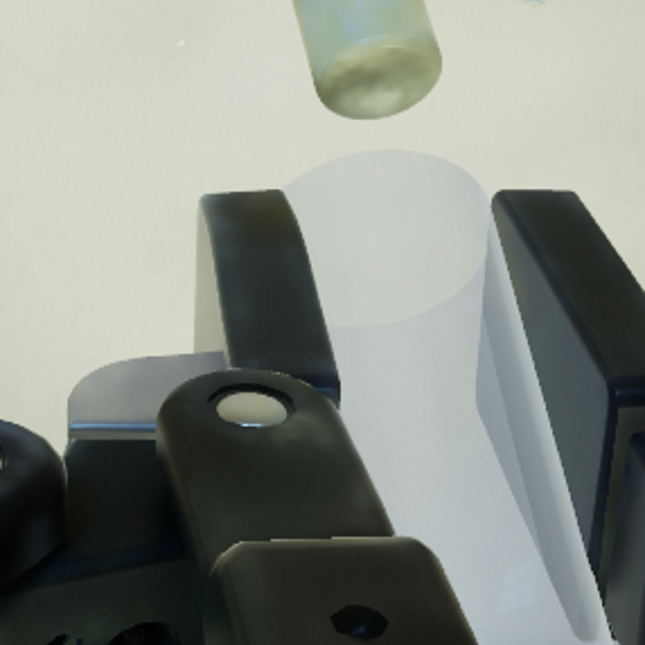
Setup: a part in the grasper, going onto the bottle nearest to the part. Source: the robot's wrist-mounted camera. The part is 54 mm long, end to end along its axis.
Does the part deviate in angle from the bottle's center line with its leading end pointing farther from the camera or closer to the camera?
Farther
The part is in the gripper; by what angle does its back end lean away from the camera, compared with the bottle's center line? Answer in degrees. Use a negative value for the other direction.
-11
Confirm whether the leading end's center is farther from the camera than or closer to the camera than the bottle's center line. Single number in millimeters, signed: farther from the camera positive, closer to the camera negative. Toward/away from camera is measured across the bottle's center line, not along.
-2.1
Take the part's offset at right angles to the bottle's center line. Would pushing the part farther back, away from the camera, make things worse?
No
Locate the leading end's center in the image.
(372, 241)
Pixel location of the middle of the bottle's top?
(381, 84)
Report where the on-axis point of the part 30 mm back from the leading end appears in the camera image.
(432, 508)
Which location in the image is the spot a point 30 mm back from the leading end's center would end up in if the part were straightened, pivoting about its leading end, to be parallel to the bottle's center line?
(451, 546)
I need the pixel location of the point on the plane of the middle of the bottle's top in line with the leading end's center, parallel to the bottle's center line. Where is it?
(331, 83)
